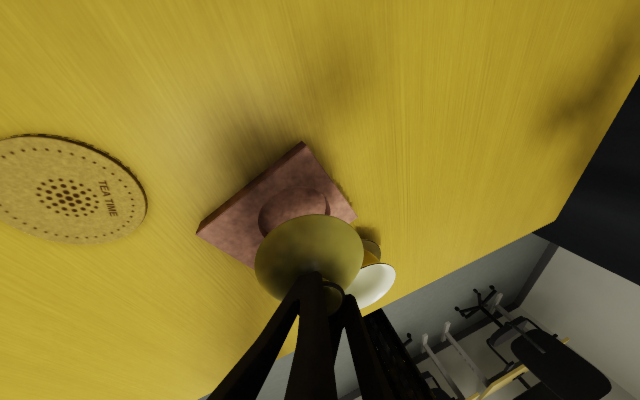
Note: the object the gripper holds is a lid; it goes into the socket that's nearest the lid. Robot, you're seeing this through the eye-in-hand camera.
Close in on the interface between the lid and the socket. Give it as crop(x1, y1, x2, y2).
crop(190, 80, 430, 320)
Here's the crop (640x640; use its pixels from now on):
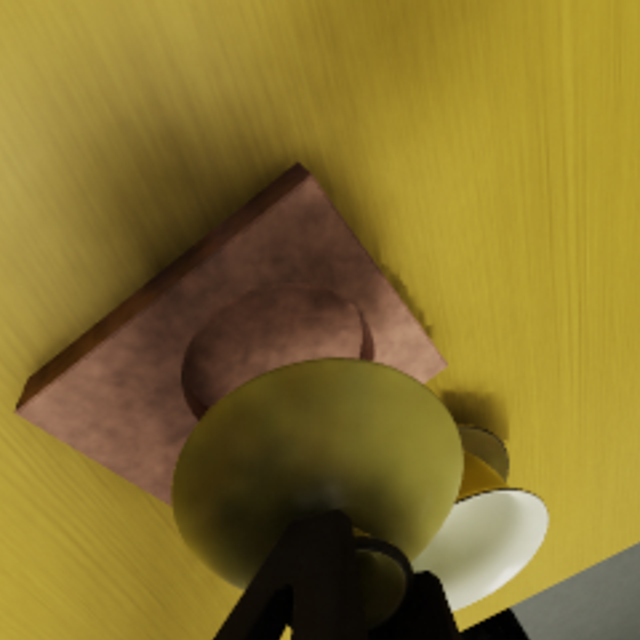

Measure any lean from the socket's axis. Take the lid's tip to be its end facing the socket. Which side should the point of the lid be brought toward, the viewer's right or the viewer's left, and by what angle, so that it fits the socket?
The viewer's left, 5°

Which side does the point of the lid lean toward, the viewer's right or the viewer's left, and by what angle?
The viewer's right, 5°

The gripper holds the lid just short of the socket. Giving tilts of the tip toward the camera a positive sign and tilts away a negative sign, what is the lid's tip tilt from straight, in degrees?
-8°

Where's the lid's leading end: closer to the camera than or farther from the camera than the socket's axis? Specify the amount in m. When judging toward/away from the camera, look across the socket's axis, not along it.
closer, 0.0165 m

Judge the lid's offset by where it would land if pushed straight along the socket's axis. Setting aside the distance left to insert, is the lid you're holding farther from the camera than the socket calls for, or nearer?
Nearer
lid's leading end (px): (324, 486)
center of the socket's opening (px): (283, 372)
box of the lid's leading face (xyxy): [172, 355, 460, 592]
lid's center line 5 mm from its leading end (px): (327, 499)
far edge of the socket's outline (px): (307, 439)
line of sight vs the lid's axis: 41 degrees
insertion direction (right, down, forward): [-0.30, -0.46, 0.83]
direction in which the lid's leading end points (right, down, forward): [-0.19, -0.37, 0.91]
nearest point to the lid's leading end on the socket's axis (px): (337, 524)
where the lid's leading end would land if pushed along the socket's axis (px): (272, 339)
